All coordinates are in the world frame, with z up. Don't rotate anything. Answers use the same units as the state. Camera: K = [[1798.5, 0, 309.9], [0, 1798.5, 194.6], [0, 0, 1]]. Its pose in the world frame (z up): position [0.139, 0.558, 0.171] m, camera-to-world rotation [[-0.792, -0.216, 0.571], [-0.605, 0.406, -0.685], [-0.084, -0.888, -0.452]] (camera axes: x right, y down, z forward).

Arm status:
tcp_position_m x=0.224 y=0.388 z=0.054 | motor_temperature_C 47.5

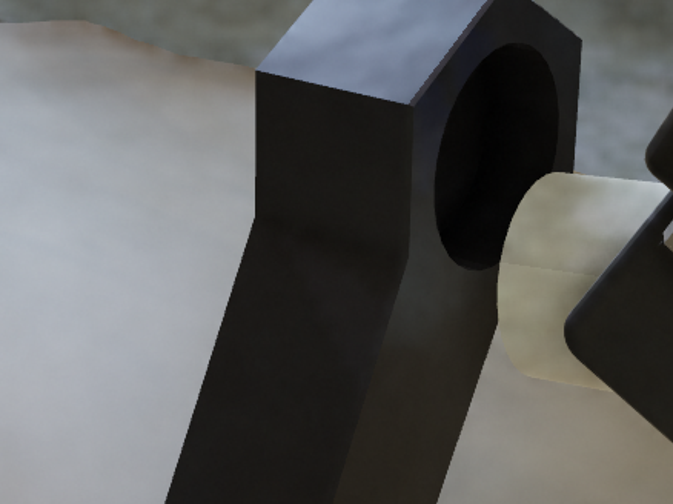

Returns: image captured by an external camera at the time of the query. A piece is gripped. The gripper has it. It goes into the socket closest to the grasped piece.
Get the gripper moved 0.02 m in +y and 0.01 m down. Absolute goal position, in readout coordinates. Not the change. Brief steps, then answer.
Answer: Now at x=0.224 y=0.388 z=0.054
Move by x=0.000 y=0.020 z=-0.010
x: 0.224 + 0.000 = 0.224
y: 0.388 + 0.020 = 0.408
z: 0.054 - 0.010 = 0.044
Answer: x=0.224 y=0.408 z=0.044
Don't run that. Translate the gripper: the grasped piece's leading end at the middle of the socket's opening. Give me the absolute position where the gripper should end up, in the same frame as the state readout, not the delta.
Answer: x=0.234 y=0.383 z=0.066
